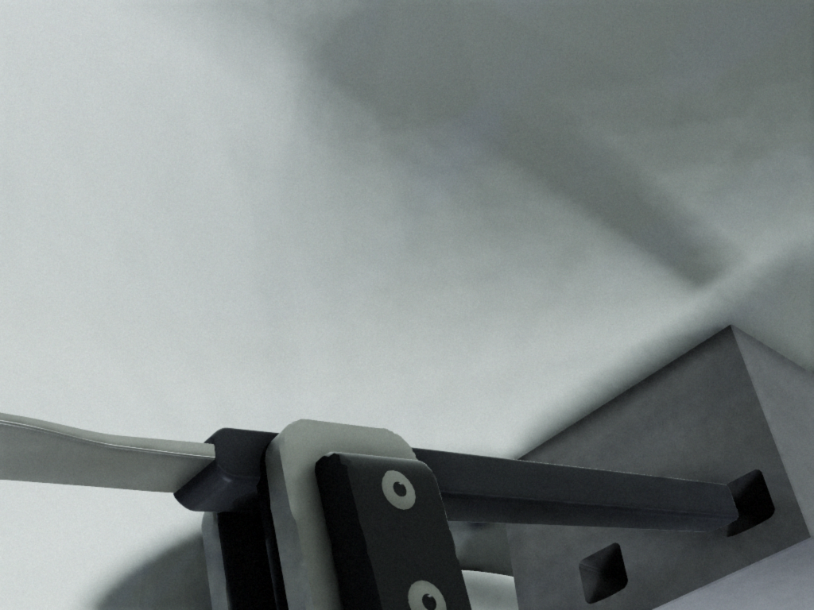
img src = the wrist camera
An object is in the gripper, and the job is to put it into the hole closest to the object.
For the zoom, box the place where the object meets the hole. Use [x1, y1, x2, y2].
[570, 390, 790, 610]
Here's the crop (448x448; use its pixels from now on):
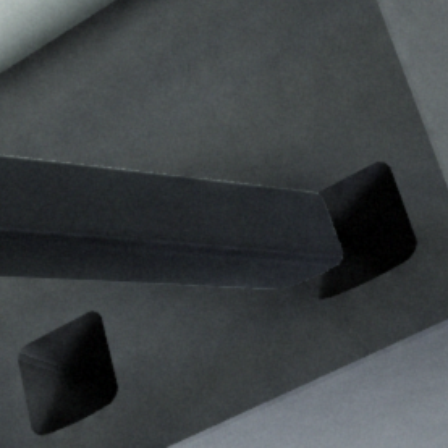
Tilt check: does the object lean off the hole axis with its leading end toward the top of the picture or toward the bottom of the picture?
up
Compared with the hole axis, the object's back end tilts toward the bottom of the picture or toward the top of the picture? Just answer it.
down
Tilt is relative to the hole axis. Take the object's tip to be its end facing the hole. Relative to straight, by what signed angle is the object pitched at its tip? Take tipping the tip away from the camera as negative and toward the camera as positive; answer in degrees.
-6°
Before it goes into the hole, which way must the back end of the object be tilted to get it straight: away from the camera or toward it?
The back end must be tilted 6° away from the camera.
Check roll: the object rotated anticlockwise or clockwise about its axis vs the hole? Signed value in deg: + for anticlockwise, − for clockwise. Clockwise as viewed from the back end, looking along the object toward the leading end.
-4
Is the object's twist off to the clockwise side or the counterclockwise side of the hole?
clockwise
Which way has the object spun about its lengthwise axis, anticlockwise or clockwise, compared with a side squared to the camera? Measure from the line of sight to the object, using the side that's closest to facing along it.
anticlockwise
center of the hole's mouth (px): (350, 231)
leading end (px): (300, 241)
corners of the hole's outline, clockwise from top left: (284, 209), (386, 156), (422, 255), (315, 307)
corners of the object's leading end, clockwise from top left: (252, 221), (322, 188), (351, 263), (278, 294)
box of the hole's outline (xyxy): [284, 156, 422, 307]
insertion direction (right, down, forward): [0.77, 0.37, 0.52]
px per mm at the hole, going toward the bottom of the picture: 10.1
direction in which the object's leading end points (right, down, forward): [0.78, 0.18, 0.60]
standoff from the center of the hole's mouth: 6.3 mm
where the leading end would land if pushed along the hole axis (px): (338, 258)
